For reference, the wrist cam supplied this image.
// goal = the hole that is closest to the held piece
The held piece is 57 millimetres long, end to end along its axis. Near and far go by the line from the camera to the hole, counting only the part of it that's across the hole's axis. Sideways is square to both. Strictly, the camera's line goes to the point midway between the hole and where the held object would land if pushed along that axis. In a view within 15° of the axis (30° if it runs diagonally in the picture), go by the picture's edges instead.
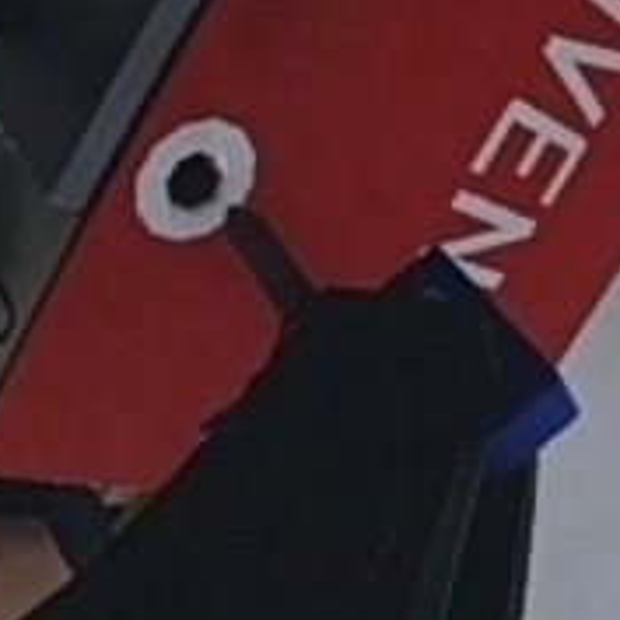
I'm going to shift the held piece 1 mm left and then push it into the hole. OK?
Not yet. Swing the held piece's rear end 7° right, pivoting on its leading end. Then make that move, and slide it straight in.
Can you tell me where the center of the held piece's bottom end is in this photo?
(232, 209)
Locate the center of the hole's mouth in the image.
(196, 181)
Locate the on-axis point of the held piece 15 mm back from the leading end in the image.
(275, 271)
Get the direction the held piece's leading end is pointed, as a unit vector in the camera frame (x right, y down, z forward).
[-0.50, -0.47, 0.73]
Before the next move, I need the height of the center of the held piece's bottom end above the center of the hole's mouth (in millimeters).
10
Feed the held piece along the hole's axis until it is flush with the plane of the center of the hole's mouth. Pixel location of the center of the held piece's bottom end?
(199, 176)
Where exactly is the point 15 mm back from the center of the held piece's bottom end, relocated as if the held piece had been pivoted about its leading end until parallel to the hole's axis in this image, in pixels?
(287, 264)
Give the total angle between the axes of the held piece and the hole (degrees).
7
